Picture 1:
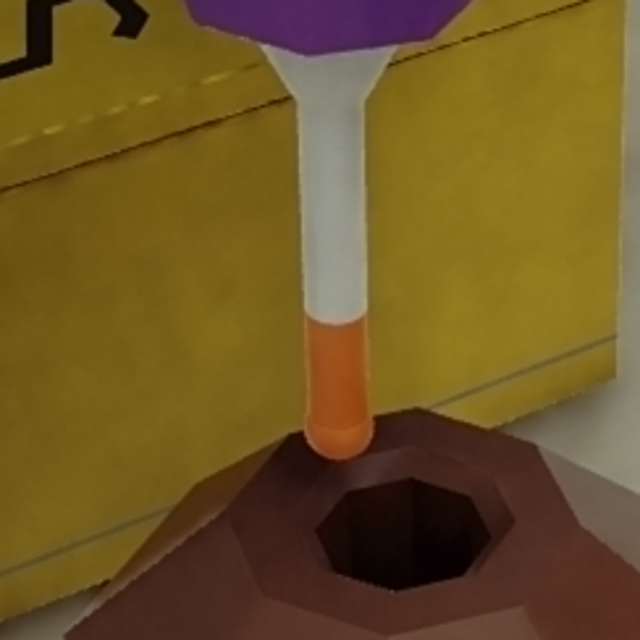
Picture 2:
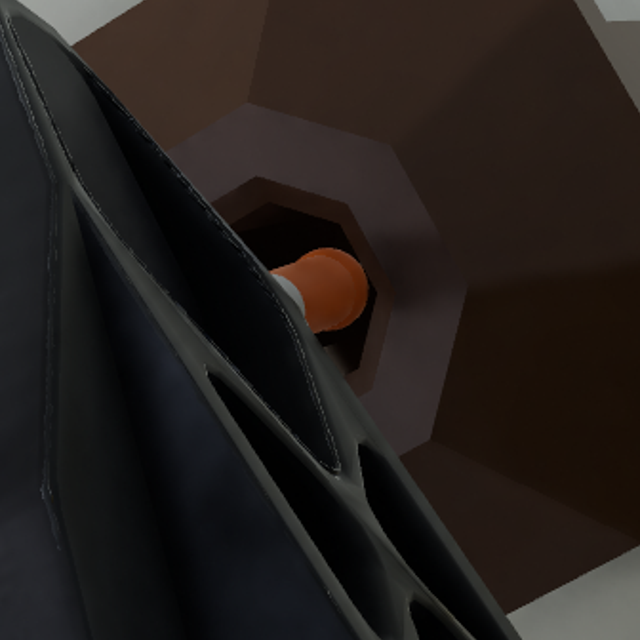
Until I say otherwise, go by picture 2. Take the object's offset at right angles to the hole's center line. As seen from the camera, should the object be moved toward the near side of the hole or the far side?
far

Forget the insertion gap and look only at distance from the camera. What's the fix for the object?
Move it away from the camera.

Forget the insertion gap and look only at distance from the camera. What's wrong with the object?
Too close to the camera.

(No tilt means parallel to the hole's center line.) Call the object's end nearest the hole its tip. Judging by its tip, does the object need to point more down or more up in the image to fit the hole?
down

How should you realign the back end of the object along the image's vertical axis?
Tilt it up
